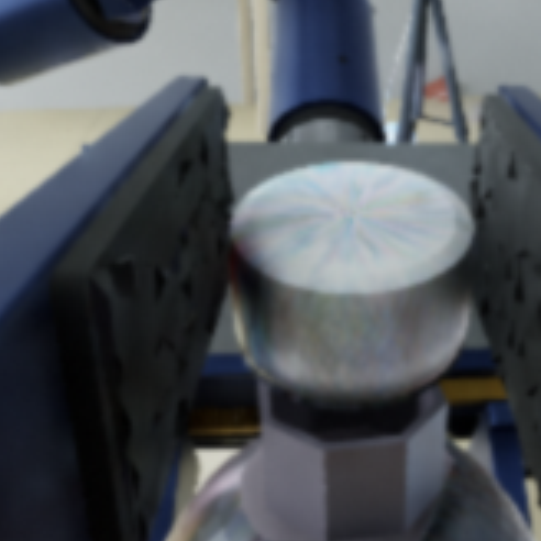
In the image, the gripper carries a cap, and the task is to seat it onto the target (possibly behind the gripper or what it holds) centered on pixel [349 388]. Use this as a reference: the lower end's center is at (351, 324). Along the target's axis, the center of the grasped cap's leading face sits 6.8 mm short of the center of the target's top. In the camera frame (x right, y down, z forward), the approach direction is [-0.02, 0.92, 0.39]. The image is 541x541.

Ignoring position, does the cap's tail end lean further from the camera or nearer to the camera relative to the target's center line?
nearer

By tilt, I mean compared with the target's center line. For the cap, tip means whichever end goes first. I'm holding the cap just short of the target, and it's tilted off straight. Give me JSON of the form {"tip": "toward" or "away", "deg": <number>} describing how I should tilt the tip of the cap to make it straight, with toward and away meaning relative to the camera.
{"tip": "toward", "deg": 12}

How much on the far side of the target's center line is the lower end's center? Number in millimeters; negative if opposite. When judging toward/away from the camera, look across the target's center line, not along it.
+5.9

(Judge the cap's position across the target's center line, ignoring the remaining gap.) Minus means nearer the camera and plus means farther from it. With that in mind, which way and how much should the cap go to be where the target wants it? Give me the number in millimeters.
-5.9 mm

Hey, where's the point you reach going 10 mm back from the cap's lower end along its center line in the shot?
(351, 267)

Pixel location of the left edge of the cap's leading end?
(237, 324)

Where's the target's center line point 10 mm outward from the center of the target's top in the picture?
(350, 324)

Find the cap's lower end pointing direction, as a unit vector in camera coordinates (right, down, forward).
[-0.02, 0.81, 0.58]

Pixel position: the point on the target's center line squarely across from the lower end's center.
(350, 345)

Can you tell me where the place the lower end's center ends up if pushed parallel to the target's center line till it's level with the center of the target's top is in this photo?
(351, 365)
